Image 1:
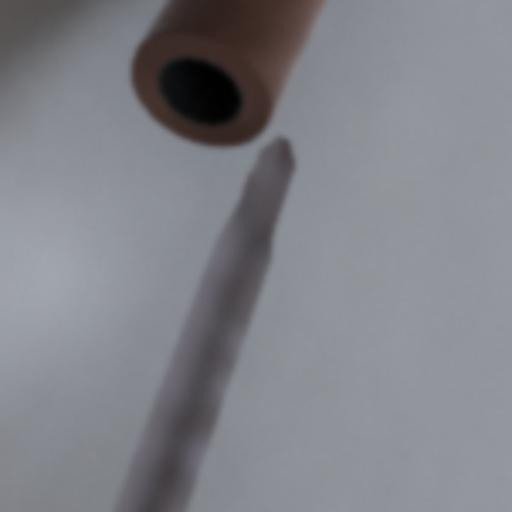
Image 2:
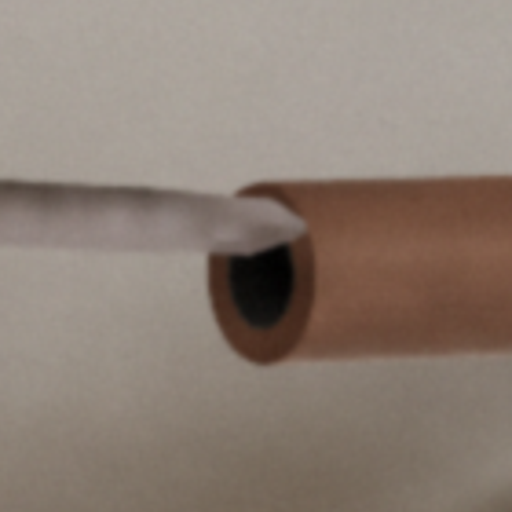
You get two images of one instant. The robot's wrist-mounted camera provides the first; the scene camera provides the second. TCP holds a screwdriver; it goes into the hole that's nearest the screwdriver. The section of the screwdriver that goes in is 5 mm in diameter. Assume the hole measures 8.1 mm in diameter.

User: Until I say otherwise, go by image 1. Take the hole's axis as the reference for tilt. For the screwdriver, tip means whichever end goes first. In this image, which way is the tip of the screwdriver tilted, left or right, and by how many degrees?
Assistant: Left, 3 degrees
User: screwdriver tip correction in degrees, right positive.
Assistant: 3
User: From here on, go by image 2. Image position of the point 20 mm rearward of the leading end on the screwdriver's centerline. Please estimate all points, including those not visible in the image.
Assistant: (97, 219)
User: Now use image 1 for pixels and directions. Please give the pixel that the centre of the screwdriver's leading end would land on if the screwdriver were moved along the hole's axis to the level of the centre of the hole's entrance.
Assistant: (289, 125)
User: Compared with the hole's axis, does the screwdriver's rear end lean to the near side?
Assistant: yes
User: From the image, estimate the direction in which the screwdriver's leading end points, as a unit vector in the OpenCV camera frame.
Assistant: [0.31, -0.62, 0.72]
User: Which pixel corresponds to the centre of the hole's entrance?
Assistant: (199, 92)
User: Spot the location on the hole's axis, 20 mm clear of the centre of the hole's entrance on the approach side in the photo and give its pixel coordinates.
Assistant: (118, 246)
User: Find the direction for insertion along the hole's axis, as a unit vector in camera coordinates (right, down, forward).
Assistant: [0.37, -0.63, 0.69]
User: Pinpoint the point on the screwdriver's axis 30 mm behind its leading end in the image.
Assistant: (188, 402)
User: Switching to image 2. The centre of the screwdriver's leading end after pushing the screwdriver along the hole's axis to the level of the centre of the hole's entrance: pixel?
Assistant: (324, 228)
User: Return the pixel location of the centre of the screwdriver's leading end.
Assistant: (303, 229)
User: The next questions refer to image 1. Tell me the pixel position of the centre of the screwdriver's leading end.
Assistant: (282, 140)
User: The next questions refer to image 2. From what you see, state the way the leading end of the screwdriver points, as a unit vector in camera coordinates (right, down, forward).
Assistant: [0.79, 0.03, 0.62]
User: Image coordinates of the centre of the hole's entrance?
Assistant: (261, 273)
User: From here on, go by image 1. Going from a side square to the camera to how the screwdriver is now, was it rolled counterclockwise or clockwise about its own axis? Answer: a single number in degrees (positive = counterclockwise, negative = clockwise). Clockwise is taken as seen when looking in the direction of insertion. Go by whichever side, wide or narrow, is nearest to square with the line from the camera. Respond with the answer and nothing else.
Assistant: -4
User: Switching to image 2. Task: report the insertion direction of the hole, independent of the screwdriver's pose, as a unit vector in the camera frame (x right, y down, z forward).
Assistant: [0.81, -0.03, 0.59]
